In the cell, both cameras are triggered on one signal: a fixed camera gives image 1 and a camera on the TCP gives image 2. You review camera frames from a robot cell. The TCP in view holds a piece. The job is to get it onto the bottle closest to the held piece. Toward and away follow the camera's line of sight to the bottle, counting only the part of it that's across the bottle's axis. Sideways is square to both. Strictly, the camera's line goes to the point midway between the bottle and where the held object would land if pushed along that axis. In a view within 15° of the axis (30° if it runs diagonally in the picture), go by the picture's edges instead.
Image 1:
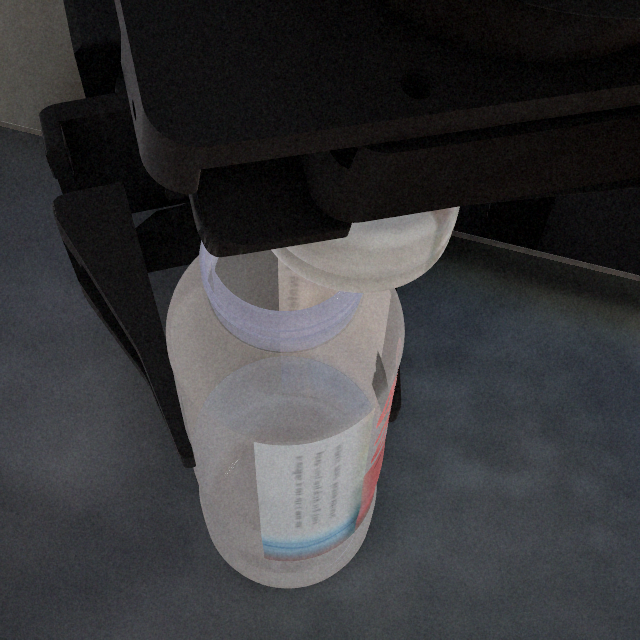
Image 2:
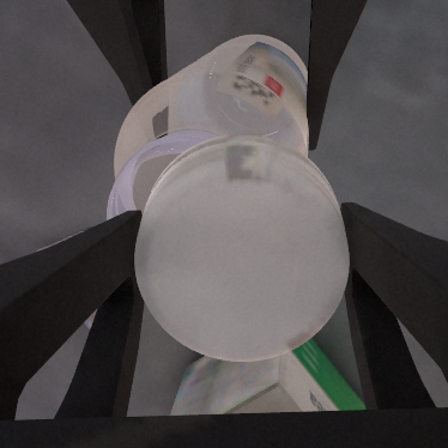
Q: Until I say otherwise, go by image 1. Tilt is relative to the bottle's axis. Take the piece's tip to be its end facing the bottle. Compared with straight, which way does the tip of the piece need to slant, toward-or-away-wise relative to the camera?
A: Away from the camera
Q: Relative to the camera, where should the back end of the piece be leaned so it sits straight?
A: Toward the camera
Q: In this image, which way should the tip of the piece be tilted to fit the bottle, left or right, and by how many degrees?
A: Right, 6 degrees
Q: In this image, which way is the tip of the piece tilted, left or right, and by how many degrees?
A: Left, 6 degrees
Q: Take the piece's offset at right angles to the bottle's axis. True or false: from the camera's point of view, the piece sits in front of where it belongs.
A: False
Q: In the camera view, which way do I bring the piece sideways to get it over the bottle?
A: To the left
